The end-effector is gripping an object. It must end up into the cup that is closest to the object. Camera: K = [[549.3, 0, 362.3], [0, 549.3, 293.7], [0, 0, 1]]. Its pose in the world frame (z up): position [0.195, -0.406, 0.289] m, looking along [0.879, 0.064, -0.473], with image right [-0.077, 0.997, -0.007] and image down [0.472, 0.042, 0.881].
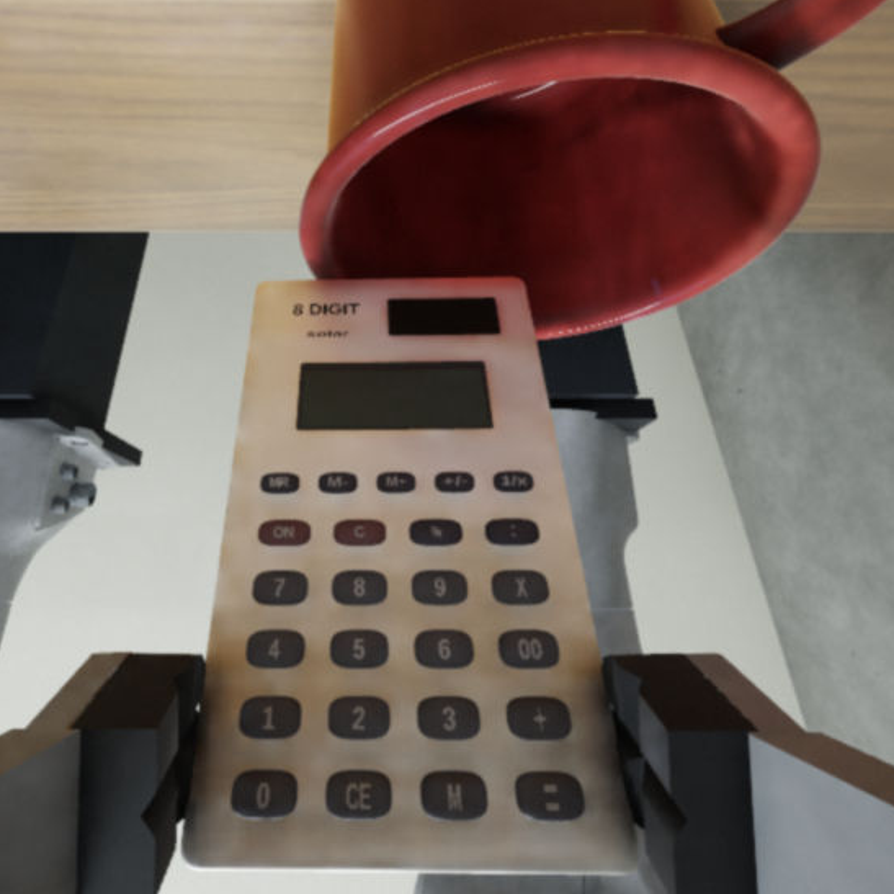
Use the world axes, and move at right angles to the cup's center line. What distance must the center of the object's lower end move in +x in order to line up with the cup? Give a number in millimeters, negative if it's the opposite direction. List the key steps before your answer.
Move right ≈ 28.7 mm, along [-0.27, 0.96, 0.00]
Move away from the camera ≈ -5.7 mm, along [0.96, 0.27, 0.00]
x: 28.7 × -0.27 + -5.7 × 0.96 = -13.2 mm
Answer: -13.2
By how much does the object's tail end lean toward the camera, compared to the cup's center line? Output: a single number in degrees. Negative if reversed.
6
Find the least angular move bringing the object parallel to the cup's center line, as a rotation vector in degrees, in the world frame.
[-2, 6, 0]
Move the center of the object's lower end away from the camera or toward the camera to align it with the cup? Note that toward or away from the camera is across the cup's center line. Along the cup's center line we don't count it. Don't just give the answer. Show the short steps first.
Leading end at [391, 283], cup at [533, 253]
Gap along the axis ≈ 0.6 mm
Pushed straight in, it lands at [391, 281]
Its miss has a component of 14.2 px away from the camera
Scale that way ≈ 2.5 px/mm
Offset = 14.2 / 2.5 = 5.7 mm
Answer: toward
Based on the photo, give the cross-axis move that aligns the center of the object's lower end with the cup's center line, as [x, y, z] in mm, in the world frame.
[-13.3, 26.1, 0.0]
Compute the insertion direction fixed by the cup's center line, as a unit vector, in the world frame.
[0.00, 0.00, -1.00]
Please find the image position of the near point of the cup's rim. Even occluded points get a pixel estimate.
[556, 83]
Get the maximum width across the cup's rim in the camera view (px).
477 px
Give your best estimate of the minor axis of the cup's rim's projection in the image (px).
245 px
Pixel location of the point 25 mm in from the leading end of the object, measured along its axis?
[392, 393]
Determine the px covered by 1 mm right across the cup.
5.4
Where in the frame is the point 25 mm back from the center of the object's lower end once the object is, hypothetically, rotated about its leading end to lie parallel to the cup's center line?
[394, 398]
